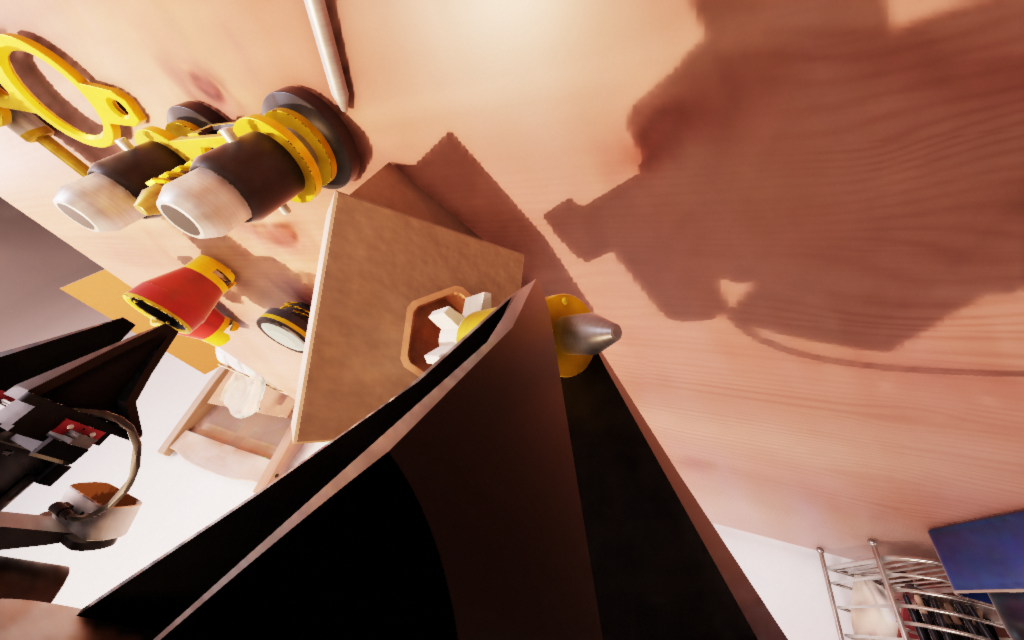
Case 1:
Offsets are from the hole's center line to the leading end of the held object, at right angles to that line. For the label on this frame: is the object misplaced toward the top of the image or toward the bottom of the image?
Bottom
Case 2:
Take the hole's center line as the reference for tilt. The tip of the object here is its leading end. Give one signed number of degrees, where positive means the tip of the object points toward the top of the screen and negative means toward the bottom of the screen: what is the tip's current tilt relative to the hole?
-2.5
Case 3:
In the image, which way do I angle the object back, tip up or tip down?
Tip up
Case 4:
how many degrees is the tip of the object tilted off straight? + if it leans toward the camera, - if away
-4.7°
